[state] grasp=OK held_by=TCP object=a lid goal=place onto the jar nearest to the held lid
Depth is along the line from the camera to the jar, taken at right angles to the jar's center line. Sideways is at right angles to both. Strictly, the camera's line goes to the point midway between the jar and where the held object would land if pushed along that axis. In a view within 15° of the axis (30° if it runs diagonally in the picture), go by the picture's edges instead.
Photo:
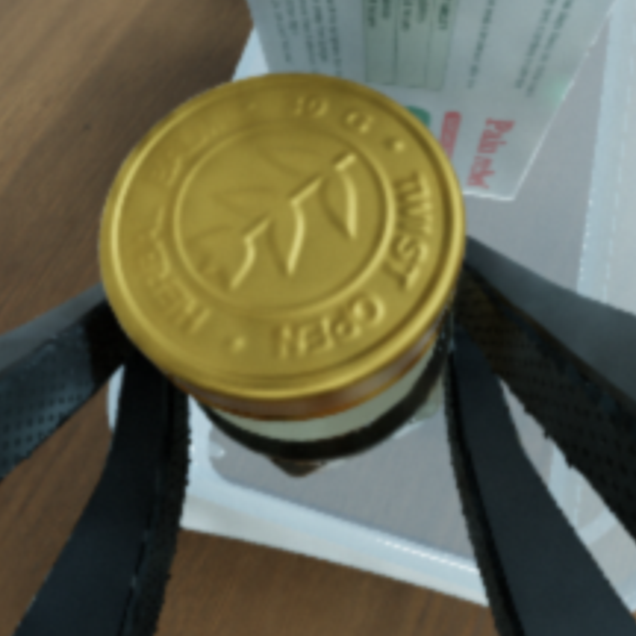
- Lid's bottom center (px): x=289, y=250
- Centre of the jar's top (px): x=302, y=293
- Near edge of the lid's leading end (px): x=356, y=408
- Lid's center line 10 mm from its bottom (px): x=279, y=211
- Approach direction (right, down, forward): [0.09, 0.37, 0.92]
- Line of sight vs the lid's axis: 26°
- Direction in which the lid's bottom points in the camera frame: [0.06, 0.44, 0.90]
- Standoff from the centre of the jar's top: 5.0 mm
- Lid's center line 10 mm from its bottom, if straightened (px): x=276, y=217
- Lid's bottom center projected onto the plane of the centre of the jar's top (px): x=295, y=264
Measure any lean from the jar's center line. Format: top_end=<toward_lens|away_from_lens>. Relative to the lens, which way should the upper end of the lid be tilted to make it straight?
top_end=toward_lens
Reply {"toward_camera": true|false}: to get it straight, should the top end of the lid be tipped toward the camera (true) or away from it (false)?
{"toward_camera": true}
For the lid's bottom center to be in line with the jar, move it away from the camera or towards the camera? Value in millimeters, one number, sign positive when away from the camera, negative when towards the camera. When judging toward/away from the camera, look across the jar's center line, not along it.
-4.0
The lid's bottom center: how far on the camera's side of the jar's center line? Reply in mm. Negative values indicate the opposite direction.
-4.0
